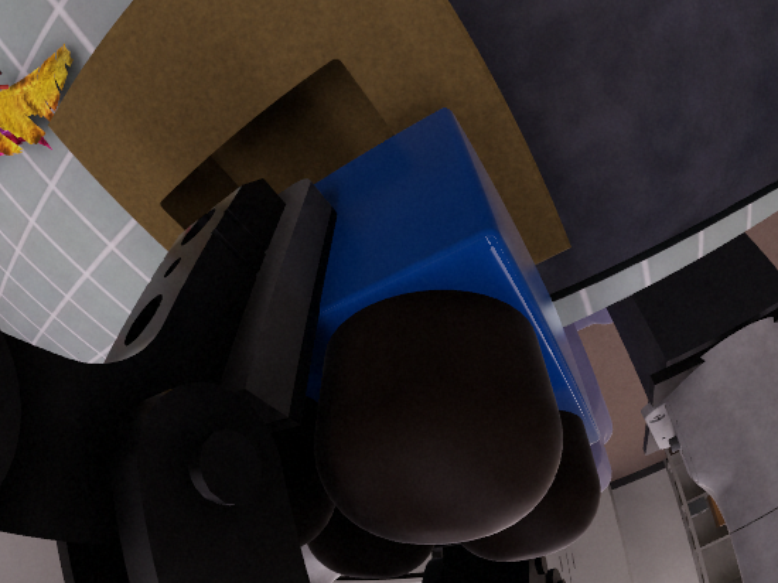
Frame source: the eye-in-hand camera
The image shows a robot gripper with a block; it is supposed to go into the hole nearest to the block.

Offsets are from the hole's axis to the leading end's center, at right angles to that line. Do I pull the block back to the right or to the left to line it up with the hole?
left
